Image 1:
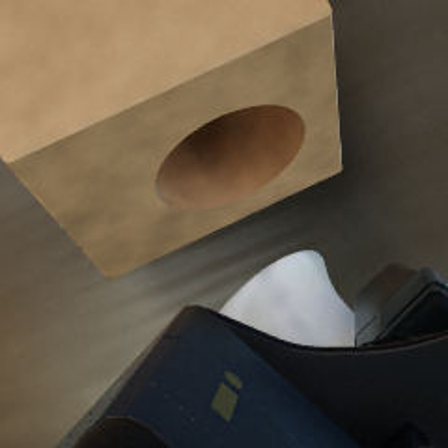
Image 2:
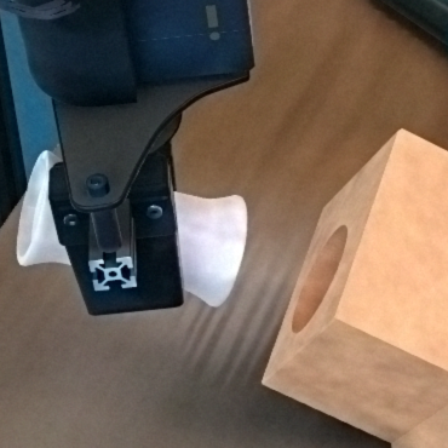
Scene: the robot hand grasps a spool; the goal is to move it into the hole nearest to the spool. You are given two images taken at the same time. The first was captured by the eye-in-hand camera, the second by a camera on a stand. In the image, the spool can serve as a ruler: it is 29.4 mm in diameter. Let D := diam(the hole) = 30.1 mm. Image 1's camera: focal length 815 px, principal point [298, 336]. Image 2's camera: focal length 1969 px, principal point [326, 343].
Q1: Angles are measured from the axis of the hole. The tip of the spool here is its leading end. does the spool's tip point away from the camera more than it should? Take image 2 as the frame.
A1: yes
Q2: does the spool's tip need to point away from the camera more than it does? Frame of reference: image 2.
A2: no
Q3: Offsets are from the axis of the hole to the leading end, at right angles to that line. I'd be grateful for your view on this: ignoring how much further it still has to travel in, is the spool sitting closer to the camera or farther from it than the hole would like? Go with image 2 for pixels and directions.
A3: farther
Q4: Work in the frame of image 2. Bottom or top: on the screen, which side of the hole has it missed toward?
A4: bottom
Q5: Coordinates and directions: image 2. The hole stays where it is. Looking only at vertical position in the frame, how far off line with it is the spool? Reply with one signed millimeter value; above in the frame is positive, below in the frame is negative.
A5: -3.6 mm
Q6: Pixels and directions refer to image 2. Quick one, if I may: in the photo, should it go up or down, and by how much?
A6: Up, 3.6 mm
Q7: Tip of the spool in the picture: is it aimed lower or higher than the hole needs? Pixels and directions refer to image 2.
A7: higher
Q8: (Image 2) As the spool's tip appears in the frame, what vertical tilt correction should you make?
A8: Tip tilted down
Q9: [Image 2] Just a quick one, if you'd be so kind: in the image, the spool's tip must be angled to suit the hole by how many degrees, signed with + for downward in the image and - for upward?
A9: +12°
